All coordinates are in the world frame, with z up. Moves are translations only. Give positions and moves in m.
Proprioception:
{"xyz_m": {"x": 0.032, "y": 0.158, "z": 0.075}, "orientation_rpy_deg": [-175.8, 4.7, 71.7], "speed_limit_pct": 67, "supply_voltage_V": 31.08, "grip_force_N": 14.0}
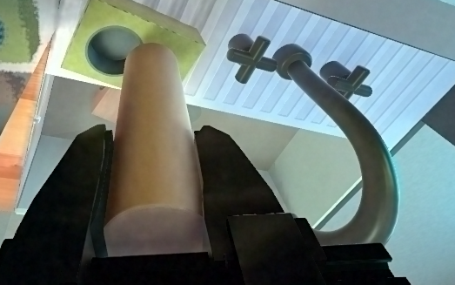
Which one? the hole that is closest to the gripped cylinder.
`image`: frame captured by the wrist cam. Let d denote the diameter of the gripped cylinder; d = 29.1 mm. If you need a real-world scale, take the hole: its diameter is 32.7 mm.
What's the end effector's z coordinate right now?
0.075

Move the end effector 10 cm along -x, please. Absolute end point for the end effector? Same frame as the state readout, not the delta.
{"x": -0.068, "y": 0.158, "z": 0.075}

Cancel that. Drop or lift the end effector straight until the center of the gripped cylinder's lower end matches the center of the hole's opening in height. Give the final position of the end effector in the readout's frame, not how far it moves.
{"x": 0.032, "y": 0.158, "z": 0.057}
